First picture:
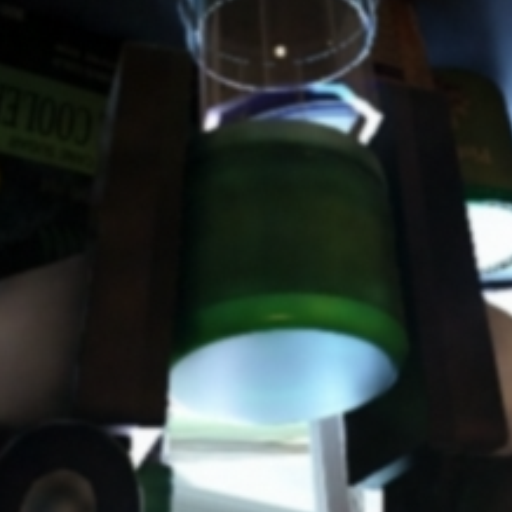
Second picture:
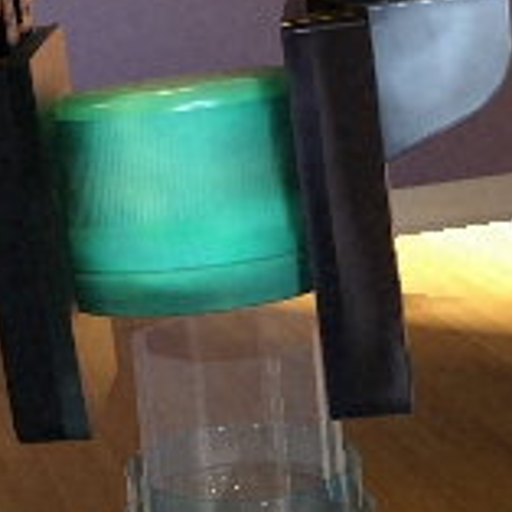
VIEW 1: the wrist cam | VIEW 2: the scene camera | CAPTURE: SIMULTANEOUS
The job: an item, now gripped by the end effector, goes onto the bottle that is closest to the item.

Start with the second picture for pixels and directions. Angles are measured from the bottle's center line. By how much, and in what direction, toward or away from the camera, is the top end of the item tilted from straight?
6° away from the camera
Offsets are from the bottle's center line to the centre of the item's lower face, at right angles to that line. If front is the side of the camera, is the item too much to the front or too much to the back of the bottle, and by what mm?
Too much to the front, 2.8 mm.
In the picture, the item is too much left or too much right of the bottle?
Too much left
